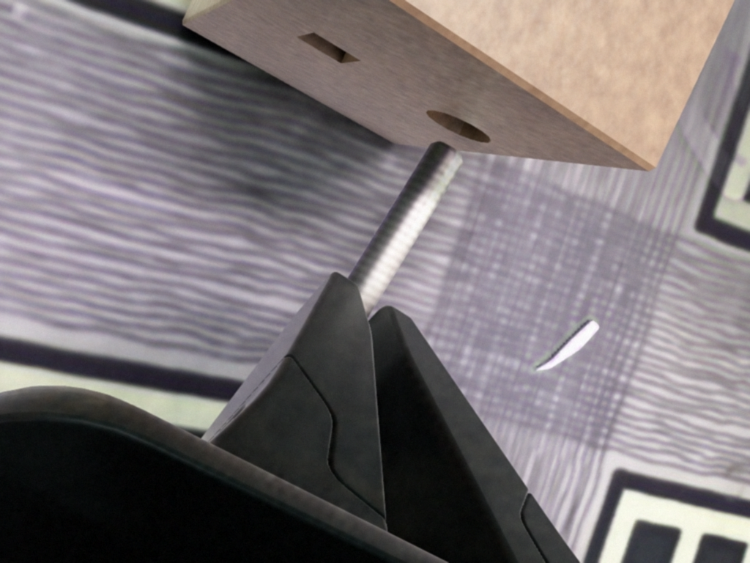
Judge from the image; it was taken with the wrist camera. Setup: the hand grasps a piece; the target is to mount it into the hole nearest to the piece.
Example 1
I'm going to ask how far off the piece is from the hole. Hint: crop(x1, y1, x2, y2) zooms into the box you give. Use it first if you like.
crop(310, 40, 580, 310)
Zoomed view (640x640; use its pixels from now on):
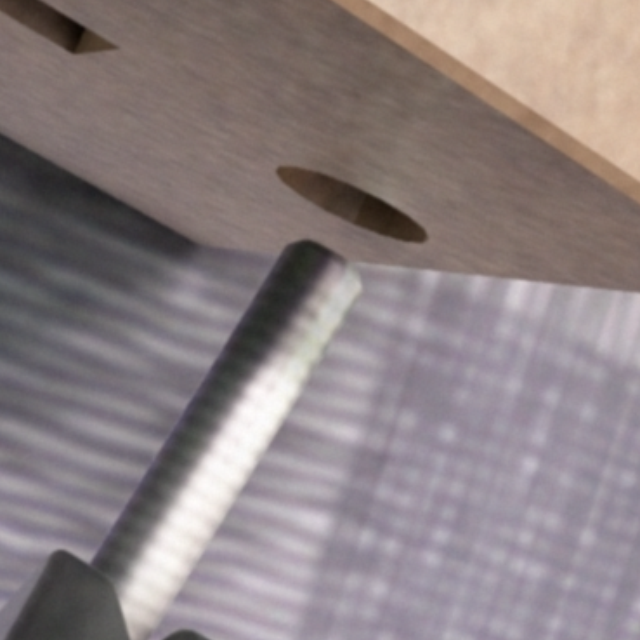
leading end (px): (330, 258)
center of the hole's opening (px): (351, 205)
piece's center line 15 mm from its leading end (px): (201, 468)
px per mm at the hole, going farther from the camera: 3.6
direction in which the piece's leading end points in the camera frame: [0.53, -0.85, 0.03]
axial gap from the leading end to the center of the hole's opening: 2.4 mm
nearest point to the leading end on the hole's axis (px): (334, 242)
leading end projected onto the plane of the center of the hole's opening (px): (347, 222)
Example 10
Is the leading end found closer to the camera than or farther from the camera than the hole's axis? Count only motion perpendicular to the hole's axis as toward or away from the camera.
farther
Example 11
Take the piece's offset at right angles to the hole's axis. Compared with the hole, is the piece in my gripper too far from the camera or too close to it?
It's too far from the camera.
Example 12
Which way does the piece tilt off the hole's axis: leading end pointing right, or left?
right
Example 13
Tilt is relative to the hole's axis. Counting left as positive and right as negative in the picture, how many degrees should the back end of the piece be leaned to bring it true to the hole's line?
-6.7°
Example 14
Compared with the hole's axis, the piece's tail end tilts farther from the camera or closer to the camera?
closer
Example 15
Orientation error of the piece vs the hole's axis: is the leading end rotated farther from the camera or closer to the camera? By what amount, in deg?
3.1° farther
